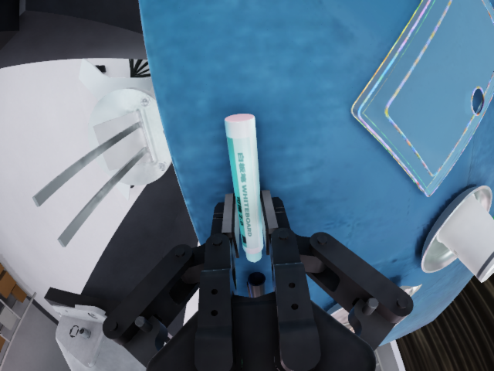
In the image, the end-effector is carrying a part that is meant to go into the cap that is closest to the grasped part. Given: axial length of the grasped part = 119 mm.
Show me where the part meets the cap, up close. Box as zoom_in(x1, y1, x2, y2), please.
zoom_in(190, 210, 290, 310)
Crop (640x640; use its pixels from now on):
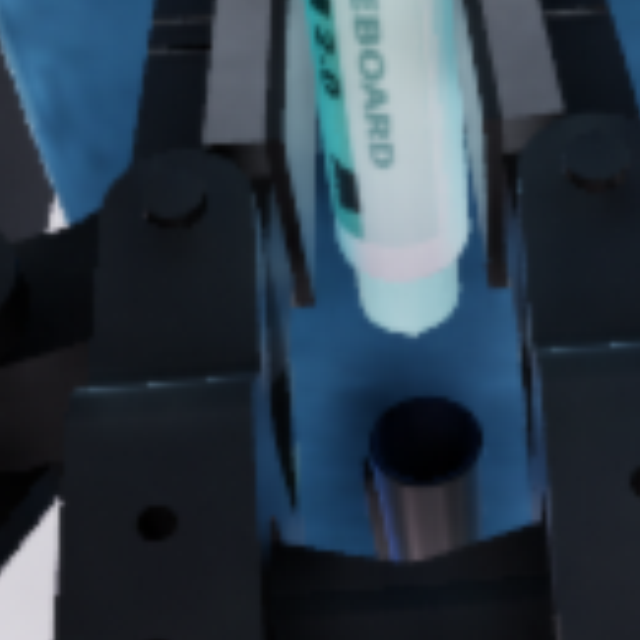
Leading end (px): [413, 329]
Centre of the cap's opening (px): [425, 439]
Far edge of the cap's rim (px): [421, 401]
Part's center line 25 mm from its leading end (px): [399, 204]
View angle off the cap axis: 36°
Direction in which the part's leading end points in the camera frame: [0.09, 0.83, 0.54]
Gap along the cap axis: 2.31 cm
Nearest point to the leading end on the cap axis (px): [414, 339]
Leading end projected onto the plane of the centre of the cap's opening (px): [424, 431]

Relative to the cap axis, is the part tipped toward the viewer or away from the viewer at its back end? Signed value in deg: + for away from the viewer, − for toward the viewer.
-3

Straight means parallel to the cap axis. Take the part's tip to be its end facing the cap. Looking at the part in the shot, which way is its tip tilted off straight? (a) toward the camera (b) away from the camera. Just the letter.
b

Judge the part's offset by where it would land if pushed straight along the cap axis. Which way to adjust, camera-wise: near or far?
Near.
